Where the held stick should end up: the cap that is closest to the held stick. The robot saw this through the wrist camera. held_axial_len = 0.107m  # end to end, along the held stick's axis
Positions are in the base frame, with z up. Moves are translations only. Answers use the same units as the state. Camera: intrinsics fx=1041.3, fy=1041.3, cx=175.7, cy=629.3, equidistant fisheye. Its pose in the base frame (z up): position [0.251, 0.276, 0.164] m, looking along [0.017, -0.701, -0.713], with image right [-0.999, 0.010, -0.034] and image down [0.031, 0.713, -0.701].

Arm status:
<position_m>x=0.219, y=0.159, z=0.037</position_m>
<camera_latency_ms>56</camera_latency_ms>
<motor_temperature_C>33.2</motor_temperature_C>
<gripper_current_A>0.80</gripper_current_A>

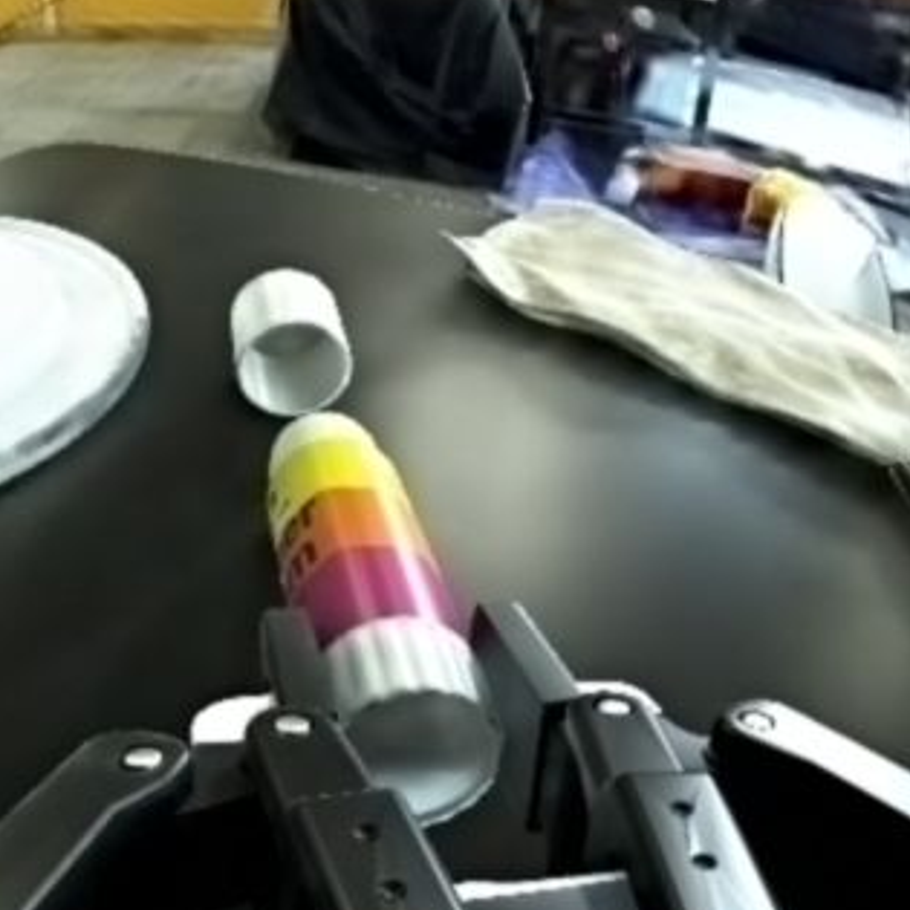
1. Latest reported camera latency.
56 ms
